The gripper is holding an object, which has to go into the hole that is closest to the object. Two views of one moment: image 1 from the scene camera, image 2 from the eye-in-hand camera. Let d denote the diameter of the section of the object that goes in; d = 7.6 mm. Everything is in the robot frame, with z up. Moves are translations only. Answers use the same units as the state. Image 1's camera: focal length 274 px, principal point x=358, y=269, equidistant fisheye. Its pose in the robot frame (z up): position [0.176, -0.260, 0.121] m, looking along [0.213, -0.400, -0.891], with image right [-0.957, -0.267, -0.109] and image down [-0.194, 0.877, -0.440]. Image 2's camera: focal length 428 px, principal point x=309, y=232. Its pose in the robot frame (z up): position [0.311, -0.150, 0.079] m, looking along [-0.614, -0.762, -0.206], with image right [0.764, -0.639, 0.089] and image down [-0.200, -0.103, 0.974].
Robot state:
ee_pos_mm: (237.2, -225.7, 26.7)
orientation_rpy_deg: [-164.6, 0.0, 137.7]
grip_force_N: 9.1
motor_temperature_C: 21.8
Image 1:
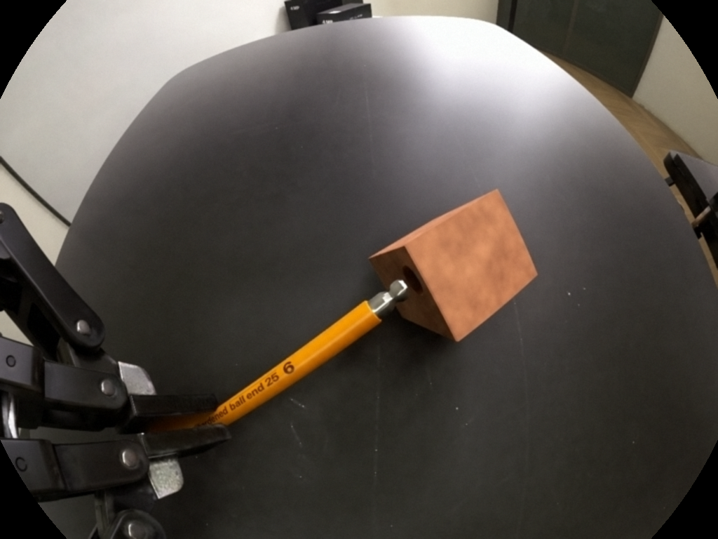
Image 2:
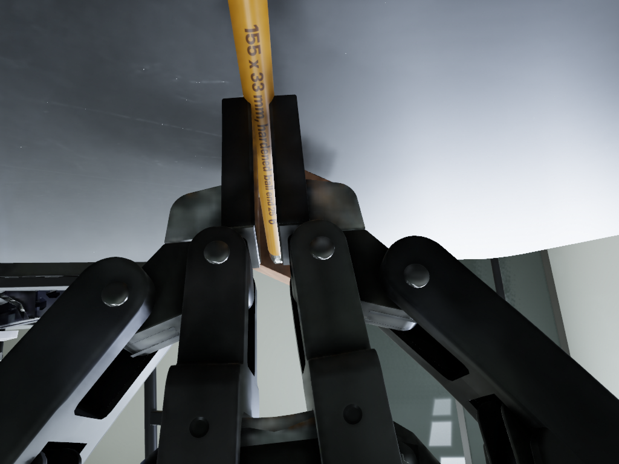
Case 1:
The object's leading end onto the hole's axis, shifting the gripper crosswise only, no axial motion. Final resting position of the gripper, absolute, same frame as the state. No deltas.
(238.2, -226.7, 23.4)
